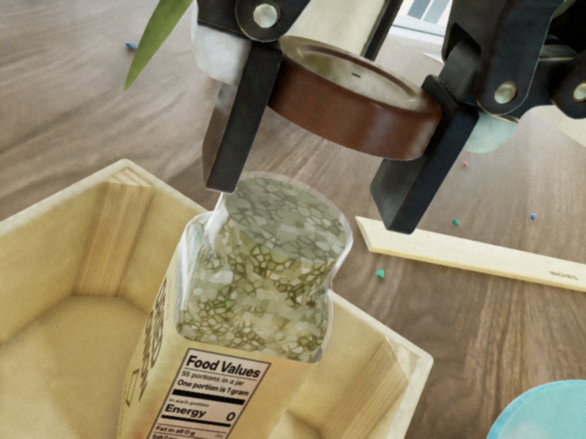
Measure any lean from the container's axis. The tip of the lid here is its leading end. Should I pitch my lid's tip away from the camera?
Yes.

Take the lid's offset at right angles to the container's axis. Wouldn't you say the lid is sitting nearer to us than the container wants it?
No

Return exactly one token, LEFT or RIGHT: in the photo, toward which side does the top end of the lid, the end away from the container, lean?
LEFT
